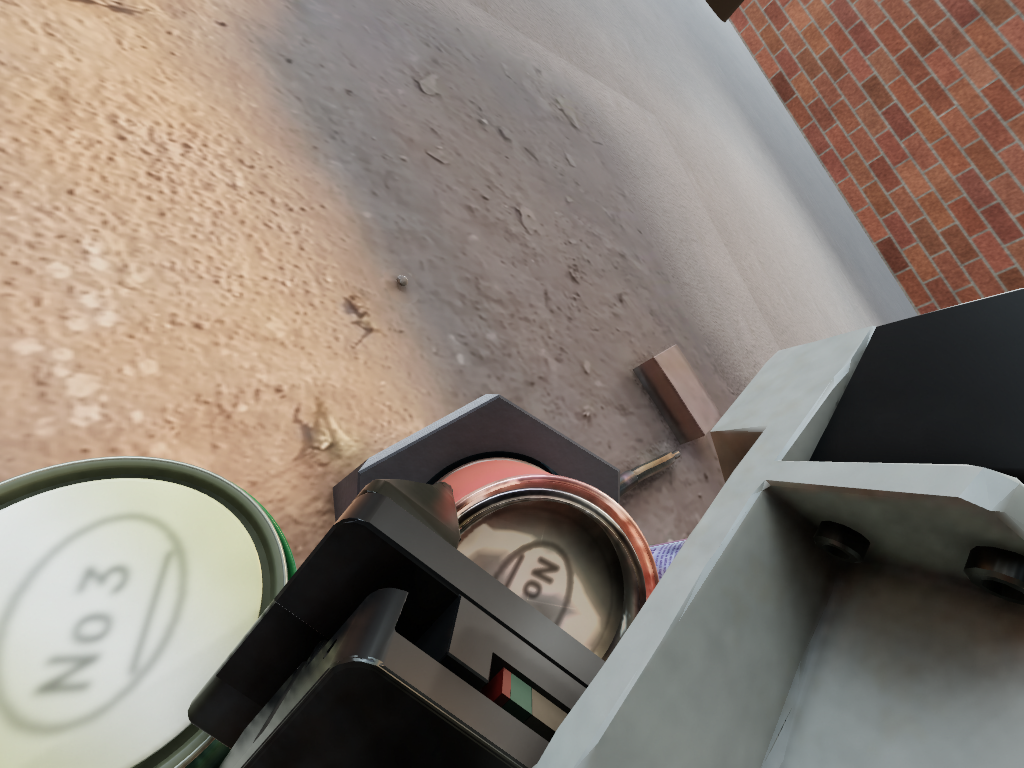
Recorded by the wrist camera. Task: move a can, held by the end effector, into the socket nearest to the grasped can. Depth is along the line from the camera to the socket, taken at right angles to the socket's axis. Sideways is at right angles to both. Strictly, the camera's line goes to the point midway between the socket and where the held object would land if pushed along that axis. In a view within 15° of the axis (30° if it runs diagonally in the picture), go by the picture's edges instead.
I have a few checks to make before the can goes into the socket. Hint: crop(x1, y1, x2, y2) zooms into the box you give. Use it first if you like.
crop(250, 360, 630, 740)
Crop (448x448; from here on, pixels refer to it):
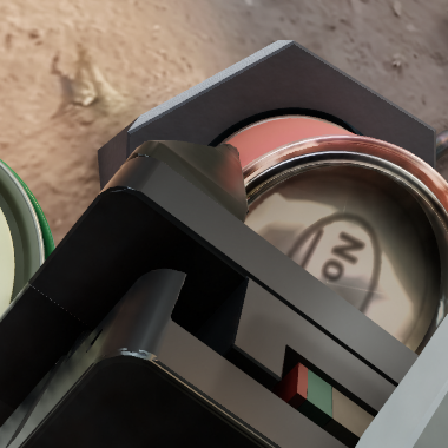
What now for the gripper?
Tilt the can's tail end 3° to the far side, pivoting on its leading end. Then slide it straight in.
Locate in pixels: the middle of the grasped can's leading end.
x=289, y=225
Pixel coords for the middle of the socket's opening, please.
x=288, y=222
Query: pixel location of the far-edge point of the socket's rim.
x=336, y=321
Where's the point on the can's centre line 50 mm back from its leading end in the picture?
x=318, y=279
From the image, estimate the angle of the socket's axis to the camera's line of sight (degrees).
22°
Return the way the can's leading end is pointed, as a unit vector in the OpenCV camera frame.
[-0.19, 0.08, 0.98]
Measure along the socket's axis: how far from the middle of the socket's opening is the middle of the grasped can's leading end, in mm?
4.3 mm
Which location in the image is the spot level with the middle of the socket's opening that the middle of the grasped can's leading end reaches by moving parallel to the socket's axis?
x=288, y=221
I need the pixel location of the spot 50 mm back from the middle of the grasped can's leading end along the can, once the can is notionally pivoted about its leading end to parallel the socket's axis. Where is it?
x=320, y=290
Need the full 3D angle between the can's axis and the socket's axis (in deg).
4°
